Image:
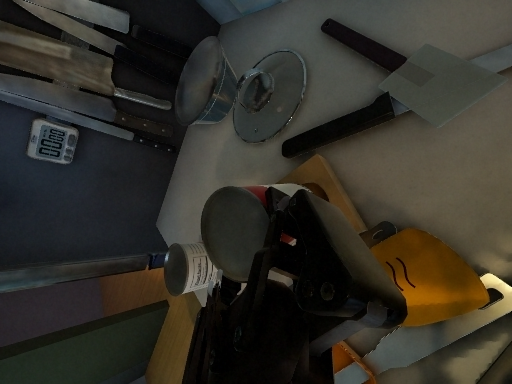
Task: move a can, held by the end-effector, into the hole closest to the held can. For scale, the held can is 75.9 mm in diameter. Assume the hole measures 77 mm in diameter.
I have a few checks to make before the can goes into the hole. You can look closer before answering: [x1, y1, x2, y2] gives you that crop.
[220, 140, 390, 310]
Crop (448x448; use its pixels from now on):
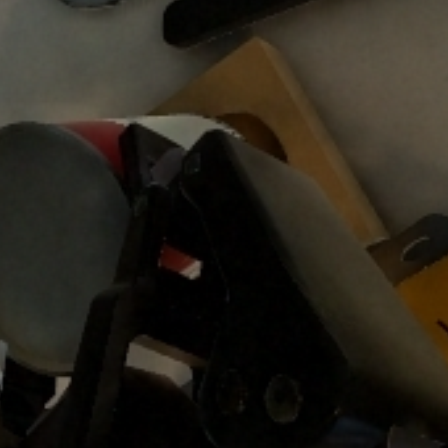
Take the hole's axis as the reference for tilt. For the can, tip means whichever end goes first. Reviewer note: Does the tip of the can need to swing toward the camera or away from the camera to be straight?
The tip needs to swing 7.7° toward the camera.
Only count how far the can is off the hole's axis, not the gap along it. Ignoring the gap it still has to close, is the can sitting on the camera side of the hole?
No
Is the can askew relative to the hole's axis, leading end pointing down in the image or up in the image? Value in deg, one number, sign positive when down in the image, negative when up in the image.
-10.8
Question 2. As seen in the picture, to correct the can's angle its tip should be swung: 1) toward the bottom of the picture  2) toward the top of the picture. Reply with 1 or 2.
1
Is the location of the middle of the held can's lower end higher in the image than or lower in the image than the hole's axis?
Lower
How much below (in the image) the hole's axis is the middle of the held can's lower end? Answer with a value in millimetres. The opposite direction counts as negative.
6
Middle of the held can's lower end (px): (187, 191)
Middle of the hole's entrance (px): (212, 181)
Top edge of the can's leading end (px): (188, 112)
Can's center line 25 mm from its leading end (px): (163, 199)
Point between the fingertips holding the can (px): (85, 211)
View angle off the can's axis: 26.2°
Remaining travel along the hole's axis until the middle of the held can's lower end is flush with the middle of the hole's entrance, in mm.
Hard to tell at this size: roughly 9 to 35 mm. A closer look would help.
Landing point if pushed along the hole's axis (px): (202, 192)
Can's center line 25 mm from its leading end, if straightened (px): (157, 188)
